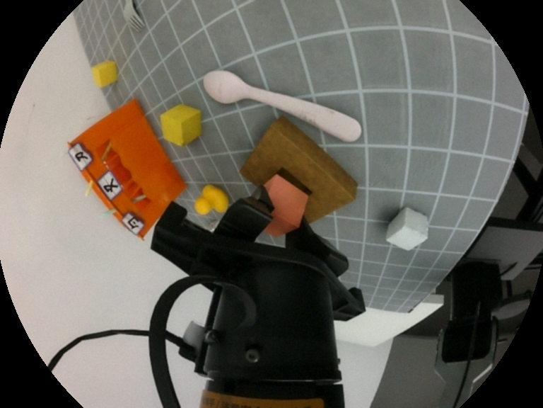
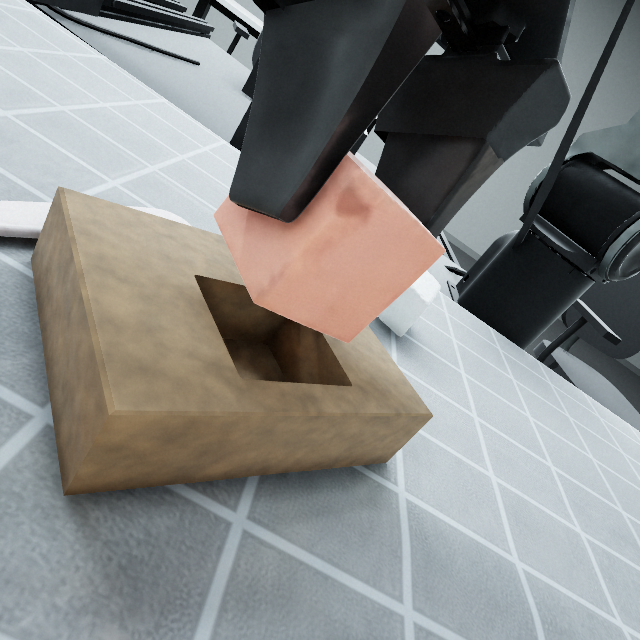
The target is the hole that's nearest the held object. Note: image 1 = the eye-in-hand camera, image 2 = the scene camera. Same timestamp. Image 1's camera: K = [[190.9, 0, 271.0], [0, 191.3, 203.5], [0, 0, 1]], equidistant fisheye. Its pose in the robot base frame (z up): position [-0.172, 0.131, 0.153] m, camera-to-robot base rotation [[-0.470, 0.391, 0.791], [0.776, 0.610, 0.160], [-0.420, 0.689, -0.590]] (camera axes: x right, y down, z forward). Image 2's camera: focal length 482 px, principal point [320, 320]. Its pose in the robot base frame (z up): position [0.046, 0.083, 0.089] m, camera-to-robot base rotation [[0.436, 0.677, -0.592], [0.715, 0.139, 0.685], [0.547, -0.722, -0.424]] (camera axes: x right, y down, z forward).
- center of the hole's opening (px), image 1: [287, 188]
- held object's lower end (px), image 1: [282, 192]
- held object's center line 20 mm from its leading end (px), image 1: [276, 210]
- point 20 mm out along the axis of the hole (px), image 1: [279, 202]
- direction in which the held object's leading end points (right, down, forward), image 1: [0.29, -0.79, 0.54]
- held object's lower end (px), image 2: [282, 281]
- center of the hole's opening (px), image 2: [275, 331]
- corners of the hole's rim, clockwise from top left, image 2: [192, 273], [299, 298], [356, 386], [240, 379]
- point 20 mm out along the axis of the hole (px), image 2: [315, 275]
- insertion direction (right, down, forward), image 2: [-0.55, 0.72, 0.42]
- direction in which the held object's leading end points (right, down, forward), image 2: [-0.67, 0.67, 0.31]
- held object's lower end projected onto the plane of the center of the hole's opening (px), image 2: [258, 316]
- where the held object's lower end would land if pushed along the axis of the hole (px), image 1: [287, 184]

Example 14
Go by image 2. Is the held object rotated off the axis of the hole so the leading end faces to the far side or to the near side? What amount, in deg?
near side, 6°

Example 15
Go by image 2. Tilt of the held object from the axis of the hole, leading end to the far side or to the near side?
near side

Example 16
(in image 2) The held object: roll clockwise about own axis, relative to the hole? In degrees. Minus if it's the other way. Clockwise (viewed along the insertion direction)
3

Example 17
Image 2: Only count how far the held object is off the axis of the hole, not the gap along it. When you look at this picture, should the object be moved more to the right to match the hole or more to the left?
right

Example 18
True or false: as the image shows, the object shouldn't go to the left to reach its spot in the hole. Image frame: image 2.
True

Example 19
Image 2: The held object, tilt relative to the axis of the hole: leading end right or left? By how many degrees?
left, 8°

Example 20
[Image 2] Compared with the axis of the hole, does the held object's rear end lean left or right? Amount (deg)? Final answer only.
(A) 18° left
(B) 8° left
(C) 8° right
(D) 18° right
C

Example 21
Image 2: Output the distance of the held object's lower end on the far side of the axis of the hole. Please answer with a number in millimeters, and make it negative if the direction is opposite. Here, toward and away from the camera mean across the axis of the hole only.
0.9

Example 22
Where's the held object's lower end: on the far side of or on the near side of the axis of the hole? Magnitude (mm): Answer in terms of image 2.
far side, 0.9 mm

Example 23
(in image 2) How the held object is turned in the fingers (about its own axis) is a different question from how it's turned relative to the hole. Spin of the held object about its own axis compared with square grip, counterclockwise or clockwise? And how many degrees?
clockwise, 1°
